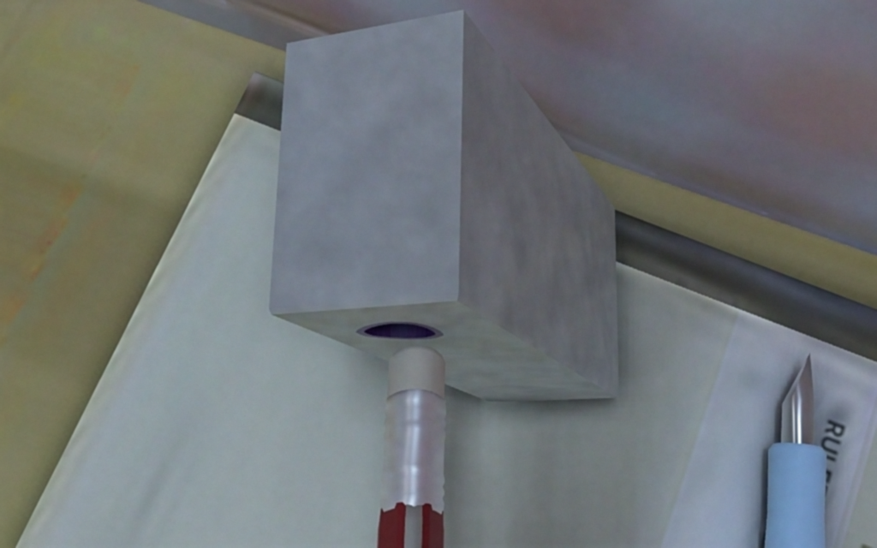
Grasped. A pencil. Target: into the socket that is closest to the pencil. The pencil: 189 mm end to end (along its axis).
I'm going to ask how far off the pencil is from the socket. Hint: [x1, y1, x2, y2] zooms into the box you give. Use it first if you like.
[300, 260, 560, 520]
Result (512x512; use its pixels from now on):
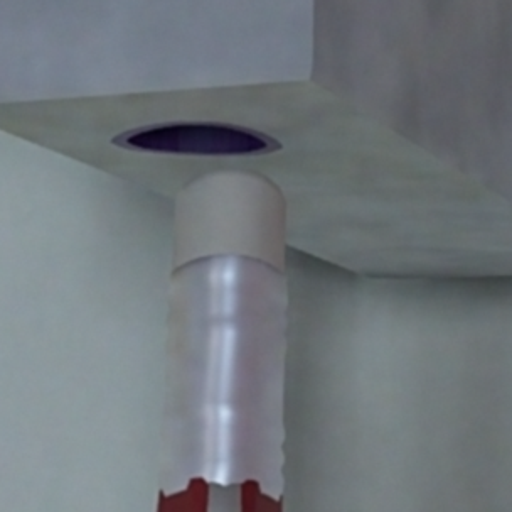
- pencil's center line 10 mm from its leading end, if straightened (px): [227, 350]
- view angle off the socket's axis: 78°
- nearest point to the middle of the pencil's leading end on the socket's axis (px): [196, 183]

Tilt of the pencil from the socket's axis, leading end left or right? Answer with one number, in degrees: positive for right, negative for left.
0

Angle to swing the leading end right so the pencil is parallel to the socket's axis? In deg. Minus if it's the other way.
0
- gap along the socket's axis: 2.7 mm
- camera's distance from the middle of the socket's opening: 12.4 cm
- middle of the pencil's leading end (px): [231, 184]
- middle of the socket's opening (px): [197, 140]
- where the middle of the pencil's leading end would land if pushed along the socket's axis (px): [233, 141]

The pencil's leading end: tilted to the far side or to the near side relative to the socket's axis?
far side

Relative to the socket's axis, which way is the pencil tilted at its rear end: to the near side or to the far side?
near side
